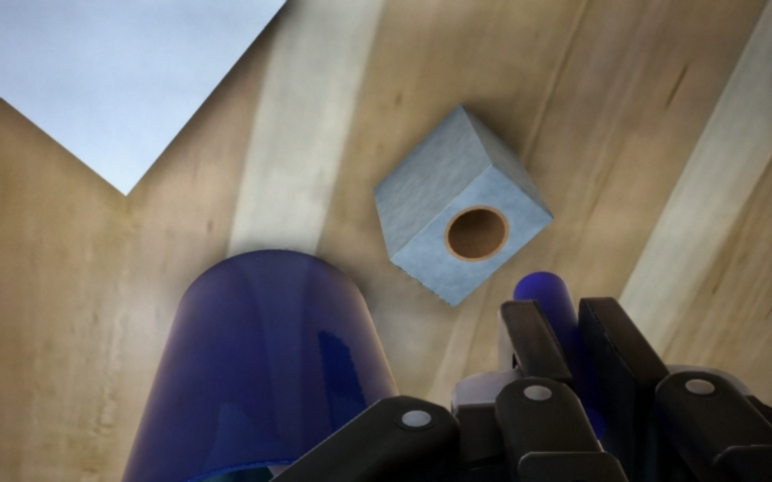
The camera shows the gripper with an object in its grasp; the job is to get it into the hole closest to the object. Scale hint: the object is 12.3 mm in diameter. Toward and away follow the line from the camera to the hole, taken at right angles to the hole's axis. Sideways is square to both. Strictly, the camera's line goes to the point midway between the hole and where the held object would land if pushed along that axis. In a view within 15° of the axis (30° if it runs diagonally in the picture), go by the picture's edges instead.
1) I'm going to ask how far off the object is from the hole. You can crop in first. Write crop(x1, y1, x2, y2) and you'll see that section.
crop(410, 140, 650, 380)
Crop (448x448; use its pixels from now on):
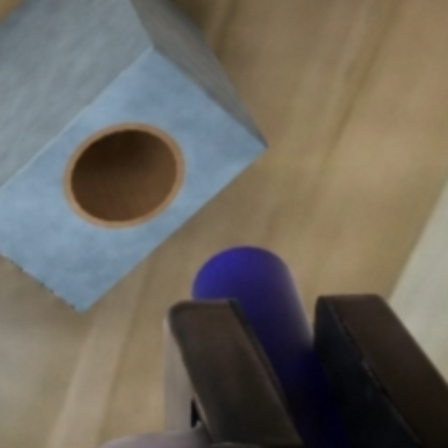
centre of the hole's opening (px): [124, 176]
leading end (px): [242, 288]
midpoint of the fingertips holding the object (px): [269, 375]
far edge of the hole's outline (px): [142, 216]
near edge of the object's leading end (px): [224, 247]
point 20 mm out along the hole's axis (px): [158, 259]
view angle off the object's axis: 31 degrees
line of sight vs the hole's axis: 35 degrees

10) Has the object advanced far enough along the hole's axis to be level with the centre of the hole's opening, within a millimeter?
no
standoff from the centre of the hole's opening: 31.2 mm
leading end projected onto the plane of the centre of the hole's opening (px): [177, 156]
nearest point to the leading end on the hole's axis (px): [181, 311]

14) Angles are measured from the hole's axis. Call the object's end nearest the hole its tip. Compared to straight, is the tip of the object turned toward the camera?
No

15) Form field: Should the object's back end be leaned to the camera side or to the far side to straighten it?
The back end should be leaned 9° to the far side.
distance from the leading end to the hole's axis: 7.8 mm
